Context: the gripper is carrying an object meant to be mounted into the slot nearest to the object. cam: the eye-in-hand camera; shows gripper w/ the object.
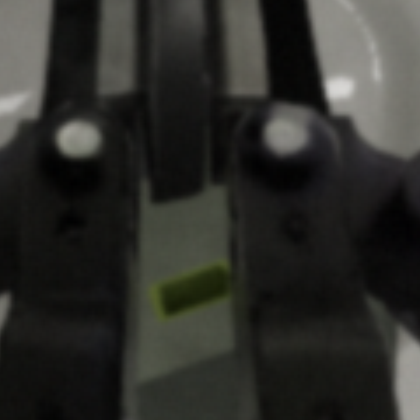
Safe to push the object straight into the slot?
Not yet. Swing the object's back end 7° left and 2° away from the camera, pivoting on its leading end. Roll it 2° counterclockwise, as seen from its back end. Then push it straight in.
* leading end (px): [175, 193]
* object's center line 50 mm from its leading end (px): [176, 12]
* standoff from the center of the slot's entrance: 34.4 mm
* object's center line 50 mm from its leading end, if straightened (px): [140, 9]
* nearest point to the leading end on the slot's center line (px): [176, 193]
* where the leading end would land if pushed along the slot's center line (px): [194, 289]
